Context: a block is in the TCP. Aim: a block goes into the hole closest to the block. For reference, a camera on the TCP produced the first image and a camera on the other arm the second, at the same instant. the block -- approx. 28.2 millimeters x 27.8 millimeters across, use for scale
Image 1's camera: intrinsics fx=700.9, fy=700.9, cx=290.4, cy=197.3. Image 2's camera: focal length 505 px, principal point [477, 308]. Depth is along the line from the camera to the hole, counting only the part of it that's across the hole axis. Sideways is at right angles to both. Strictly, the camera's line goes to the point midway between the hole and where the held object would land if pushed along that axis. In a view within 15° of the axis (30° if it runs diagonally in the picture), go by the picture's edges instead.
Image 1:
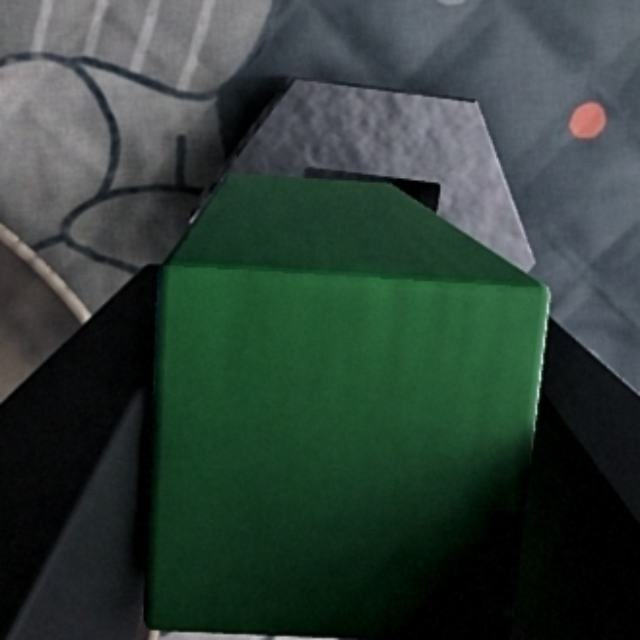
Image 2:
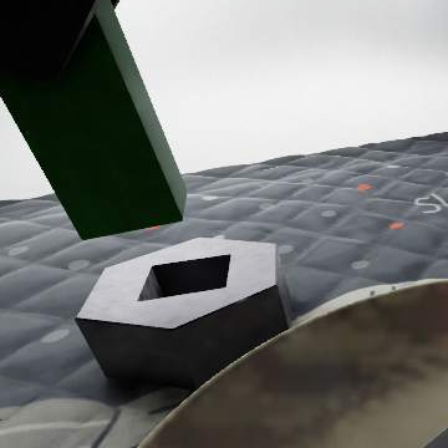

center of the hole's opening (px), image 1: [363, 243]
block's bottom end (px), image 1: [303, 261]
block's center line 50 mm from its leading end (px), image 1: [324, 372]
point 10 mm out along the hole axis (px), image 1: [370, 255]
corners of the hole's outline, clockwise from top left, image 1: [304, 166], [441, 183], [419, 316], [286, 301]
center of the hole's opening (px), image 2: [187, 276]
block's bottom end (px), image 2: [139, 214]
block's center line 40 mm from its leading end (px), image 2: [77, 84]
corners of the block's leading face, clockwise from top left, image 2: [99, 208], [188, 192], [183, 222], [81, 241]
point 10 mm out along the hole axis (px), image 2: [179, 253]
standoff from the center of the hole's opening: 31.7 mm
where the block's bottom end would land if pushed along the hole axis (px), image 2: [172, 296]
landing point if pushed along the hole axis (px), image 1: [295, 221]
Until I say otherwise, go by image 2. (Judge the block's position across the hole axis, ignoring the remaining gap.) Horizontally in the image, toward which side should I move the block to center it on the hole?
The right.
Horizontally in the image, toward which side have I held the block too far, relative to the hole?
The left.
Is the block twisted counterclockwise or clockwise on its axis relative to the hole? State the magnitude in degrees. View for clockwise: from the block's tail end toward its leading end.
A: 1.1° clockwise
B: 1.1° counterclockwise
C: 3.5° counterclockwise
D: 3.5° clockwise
C
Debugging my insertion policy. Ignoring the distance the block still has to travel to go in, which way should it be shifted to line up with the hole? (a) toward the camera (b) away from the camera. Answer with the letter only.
b
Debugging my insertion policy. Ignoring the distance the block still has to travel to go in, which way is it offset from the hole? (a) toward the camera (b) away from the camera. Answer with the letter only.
a
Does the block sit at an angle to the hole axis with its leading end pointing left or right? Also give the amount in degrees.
right, 3.1°
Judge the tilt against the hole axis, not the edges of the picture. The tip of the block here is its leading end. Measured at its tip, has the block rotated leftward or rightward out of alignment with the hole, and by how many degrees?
Rightward, 3.1°
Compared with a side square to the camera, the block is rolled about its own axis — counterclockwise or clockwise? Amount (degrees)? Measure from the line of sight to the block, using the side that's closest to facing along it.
clockwise, 14.5°
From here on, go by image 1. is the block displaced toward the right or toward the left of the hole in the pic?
toward the left
